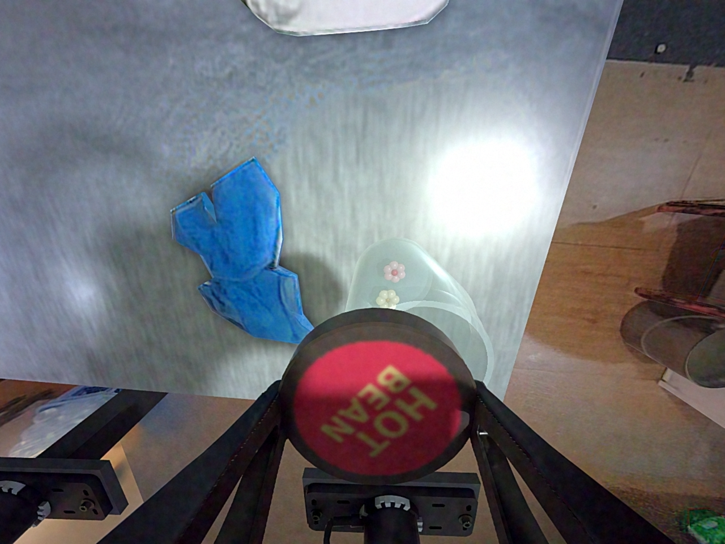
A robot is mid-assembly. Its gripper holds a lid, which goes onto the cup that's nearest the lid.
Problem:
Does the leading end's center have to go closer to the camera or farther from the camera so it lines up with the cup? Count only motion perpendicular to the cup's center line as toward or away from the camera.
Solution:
closer
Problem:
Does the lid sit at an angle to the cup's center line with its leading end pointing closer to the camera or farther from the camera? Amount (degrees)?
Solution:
1 deg farther
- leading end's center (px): (375, 390)
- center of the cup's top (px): (419, 367)
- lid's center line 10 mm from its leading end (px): (376, 410)
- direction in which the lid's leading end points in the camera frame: [0.03, -0.28, 0.96]
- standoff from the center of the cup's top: 0.6 cm
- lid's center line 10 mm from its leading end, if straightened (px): (376, 411)
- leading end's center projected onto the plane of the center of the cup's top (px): (375, 379)
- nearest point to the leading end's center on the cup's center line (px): (422, 377)
